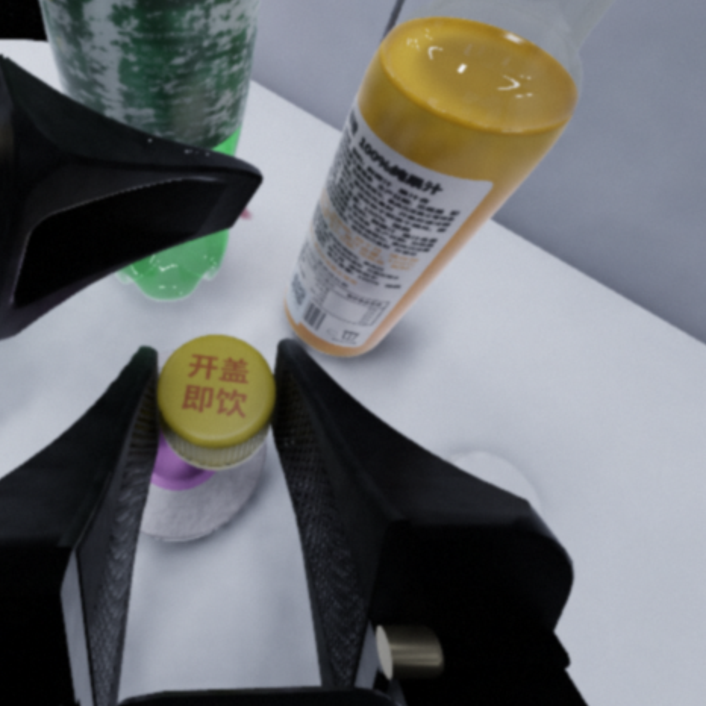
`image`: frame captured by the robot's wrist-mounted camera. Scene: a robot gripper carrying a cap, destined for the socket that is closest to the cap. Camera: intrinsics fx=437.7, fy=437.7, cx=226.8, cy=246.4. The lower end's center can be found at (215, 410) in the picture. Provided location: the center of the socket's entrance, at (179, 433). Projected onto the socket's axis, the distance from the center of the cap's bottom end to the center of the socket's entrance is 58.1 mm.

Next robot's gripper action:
Swing the cap's top 7° down in the image, pivoting on its lower end. Shift the cap 11 mm left and 6 mm up in the image. Then push it straight in.
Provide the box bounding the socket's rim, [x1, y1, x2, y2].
[137, 391, 221, 480]
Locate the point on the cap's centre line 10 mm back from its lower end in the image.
(216, 395)
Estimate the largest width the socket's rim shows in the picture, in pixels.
90
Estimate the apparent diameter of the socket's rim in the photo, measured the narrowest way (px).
83
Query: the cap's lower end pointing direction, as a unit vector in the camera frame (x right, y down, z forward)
[-0.04, 0.67, 0.74]
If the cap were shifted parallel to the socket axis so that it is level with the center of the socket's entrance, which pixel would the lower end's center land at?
(208, 451)
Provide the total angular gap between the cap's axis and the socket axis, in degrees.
7
